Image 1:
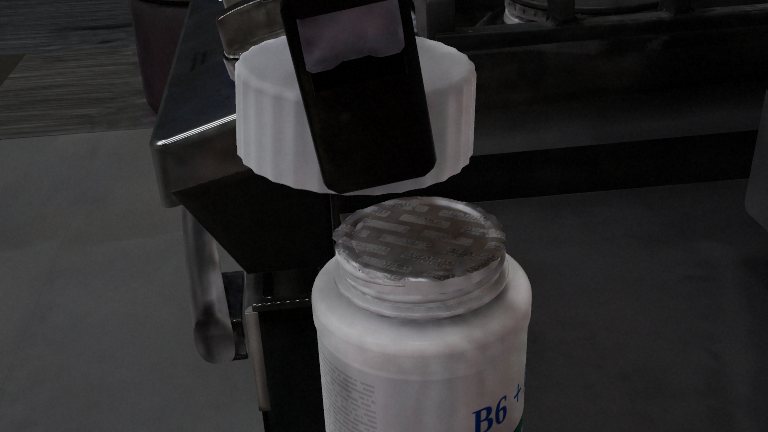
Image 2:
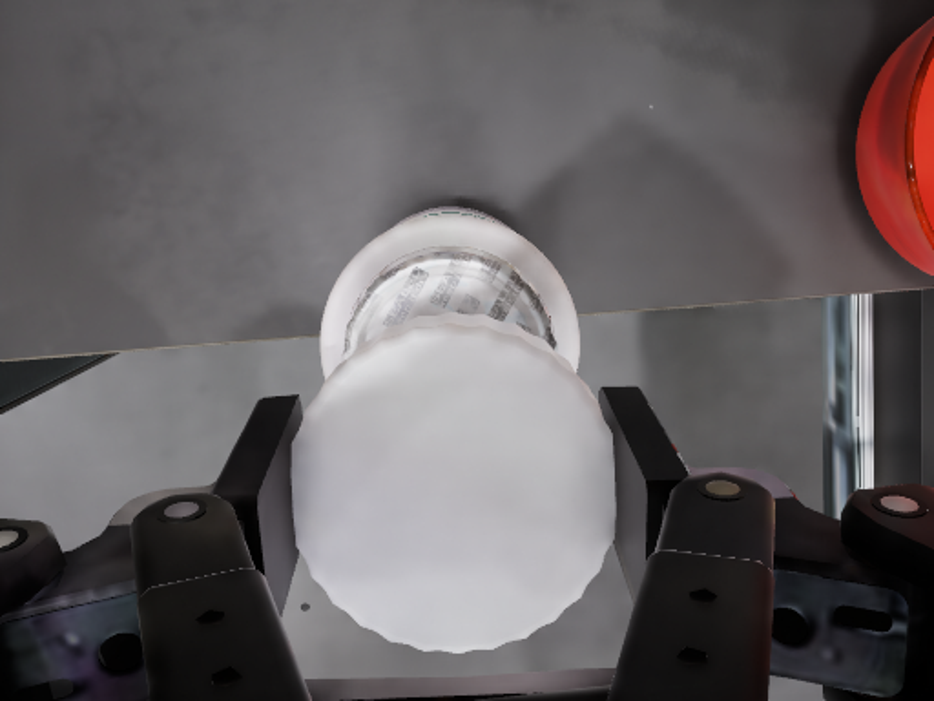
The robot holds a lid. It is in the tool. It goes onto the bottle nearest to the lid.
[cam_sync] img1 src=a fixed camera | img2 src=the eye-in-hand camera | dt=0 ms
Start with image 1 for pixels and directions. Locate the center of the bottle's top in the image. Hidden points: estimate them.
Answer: [419, 233]
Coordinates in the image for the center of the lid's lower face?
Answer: [355, 145]
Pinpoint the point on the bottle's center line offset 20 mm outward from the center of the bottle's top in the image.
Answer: [418, 155]
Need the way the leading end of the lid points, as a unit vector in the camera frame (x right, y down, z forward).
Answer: [-0.03, 0.89, 0.45]
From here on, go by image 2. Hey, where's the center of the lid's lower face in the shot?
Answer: [455, 465]
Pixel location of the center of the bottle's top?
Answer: [450, 360]
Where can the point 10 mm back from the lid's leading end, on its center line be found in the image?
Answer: [454, 478]
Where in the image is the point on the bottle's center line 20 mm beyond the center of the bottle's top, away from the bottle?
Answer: [449, 379]
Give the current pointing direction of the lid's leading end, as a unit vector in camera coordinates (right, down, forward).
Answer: [0.00, -0.10, 1.00]
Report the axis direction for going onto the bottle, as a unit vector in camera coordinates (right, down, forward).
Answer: [-0.01, -0.16, 0.99]
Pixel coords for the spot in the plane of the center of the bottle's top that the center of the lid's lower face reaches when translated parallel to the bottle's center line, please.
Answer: [455, 432]
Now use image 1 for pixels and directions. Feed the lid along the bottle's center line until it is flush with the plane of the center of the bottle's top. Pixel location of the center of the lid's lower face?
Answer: [359, 238]
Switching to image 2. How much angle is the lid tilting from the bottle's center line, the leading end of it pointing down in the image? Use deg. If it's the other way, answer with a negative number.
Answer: +3.3
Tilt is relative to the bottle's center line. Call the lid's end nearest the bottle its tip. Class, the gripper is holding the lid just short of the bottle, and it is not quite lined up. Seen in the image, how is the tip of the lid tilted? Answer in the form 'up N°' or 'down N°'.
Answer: down 3.3°
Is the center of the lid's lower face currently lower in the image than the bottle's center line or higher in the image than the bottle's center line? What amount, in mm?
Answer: 13.9 mm lower
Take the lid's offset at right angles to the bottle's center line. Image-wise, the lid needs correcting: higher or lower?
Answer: Higher
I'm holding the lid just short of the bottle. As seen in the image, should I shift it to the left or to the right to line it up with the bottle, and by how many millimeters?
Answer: To the left, 0.9 mm
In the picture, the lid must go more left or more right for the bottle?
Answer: More left
